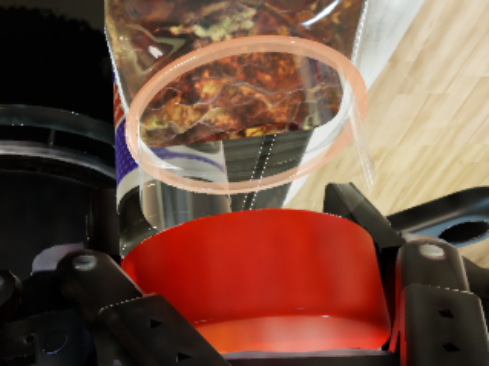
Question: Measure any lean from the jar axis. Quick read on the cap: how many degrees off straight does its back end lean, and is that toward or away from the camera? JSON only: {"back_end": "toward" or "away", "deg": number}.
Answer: {"back_end": "away", "deg": 3}

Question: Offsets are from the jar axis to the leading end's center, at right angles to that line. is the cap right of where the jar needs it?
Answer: no

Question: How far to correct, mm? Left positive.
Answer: -4.9 mm

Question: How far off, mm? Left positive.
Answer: 4.9 mm

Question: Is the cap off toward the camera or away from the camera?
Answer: away from the camera
